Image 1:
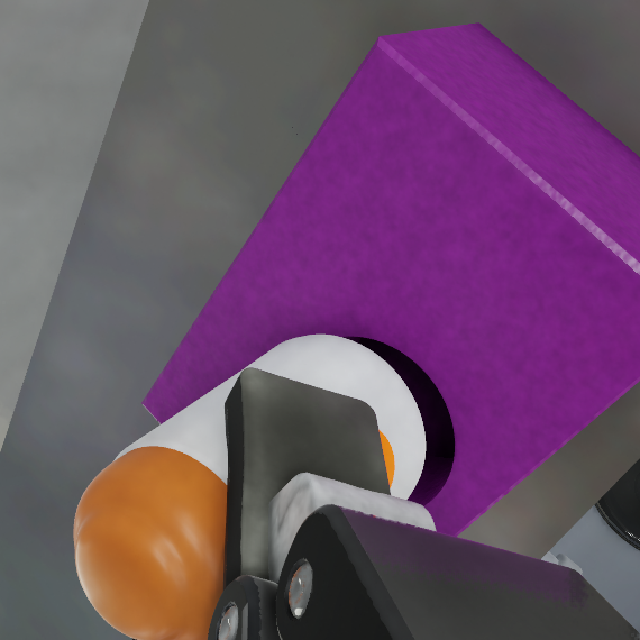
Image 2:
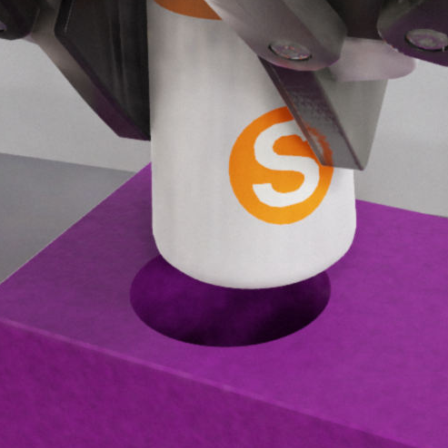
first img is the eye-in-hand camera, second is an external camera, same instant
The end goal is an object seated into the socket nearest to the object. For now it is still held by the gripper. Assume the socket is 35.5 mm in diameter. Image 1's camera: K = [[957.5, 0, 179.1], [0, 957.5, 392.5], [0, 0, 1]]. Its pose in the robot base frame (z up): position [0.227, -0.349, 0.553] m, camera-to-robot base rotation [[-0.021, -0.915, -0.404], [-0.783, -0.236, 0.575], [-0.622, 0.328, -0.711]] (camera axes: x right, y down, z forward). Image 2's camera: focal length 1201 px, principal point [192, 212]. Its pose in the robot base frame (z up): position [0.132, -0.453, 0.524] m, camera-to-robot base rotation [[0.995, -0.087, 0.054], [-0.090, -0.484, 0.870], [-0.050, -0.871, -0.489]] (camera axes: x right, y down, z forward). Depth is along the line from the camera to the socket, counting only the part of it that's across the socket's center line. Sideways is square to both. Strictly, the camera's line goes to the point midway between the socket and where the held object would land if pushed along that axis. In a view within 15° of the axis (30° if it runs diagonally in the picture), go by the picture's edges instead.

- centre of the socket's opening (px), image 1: [363, 428]
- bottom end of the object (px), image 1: [339, 423]
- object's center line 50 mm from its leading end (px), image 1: [161, 553]
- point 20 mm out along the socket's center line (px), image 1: [306, 470]
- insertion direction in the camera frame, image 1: [0.62, -0.33, 0.71]
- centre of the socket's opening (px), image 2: [229, 287]
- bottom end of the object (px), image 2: [254, 240]
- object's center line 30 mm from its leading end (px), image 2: [248, 81]
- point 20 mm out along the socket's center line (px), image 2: [225, 188]
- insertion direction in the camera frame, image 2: [0.05, 0.87, 0.49]
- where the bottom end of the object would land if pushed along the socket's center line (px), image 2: [255, 285]
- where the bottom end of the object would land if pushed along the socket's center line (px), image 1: [365, 405]
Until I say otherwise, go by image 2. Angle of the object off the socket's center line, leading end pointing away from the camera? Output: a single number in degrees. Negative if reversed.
1
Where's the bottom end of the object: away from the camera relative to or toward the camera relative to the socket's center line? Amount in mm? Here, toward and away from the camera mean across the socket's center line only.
away, 0.4 mm
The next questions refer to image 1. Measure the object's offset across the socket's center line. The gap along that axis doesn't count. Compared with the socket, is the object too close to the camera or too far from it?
Too close
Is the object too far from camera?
No
